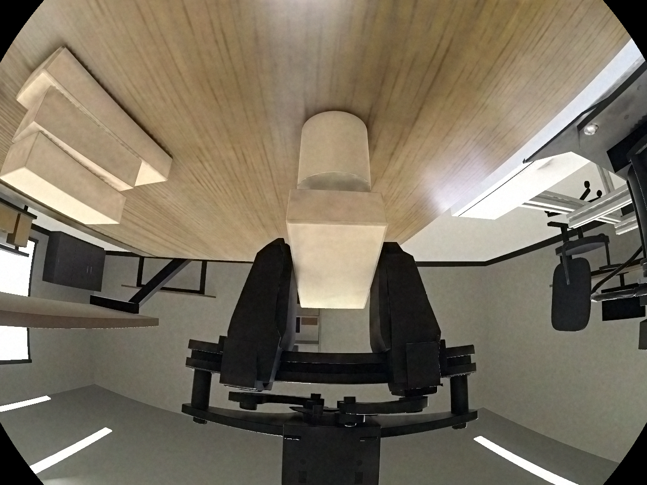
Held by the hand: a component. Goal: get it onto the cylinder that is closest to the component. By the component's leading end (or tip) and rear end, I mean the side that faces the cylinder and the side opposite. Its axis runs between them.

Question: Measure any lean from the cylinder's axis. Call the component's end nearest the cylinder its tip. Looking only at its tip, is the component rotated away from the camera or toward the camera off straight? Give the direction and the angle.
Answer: Away from the camera, 23°
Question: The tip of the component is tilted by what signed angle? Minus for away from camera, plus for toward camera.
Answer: -23°
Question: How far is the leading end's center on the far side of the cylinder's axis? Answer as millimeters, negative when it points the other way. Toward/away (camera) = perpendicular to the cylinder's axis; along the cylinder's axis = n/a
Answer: 10.1
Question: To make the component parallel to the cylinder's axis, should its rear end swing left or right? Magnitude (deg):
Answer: 0°
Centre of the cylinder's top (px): (333, 191)
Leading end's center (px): (334, 246)
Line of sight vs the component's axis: 53°
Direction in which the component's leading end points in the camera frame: [0.03, -0.79, 0.62]
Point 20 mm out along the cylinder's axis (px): (333, 240)
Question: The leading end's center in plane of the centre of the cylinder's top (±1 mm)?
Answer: No
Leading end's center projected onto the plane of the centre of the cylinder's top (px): (334, 201)
